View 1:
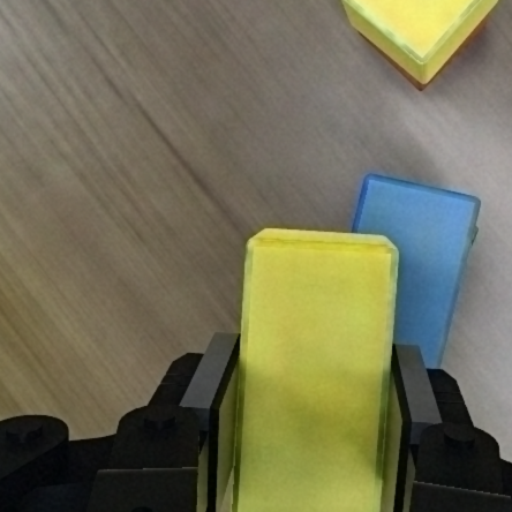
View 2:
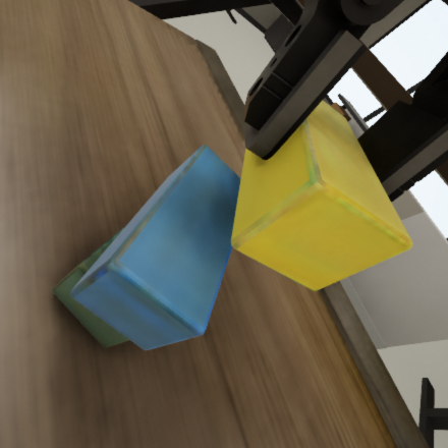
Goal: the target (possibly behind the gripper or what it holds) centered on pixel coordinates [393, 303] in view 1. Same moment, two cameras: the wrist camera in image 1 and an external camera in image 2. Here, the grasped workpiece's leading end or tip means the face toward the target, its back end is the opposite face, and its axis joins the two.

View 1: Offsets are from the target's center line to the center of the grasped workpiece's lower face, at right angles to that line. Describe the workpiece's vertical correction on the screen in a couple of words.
Move it up
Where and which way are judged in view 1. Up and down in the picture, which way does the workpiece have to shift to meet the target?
Up
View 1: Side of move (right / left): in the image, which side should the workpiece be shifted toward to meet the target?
Right
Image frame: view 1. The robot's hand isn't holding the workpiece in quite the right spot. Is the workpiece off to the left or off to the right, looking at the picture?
It's off to the left.
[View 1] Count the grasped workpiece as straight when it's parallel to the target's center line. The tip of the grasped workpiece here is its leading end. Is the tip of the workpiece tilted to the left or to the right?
The tip is tilted to the left.
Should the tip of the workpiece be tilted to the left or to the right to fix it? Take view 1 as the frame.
The tip should be tilted to the right.
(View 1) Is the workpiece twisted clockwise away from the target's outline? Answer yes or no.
No
